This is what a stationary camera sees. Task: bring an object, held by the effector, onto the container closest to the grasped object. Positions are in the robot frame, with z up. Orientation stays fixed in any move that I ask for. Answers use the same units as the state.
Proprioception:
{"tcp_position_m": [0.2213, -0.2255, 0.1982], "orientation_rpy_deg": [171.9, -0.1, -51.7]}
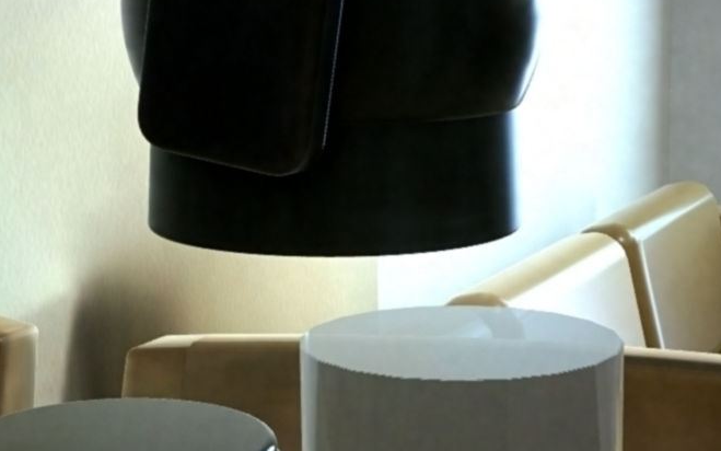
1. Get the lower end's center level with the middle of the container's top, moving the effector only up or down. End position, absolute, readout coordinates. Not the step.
[0.2213, -0.2255, 0.1827]
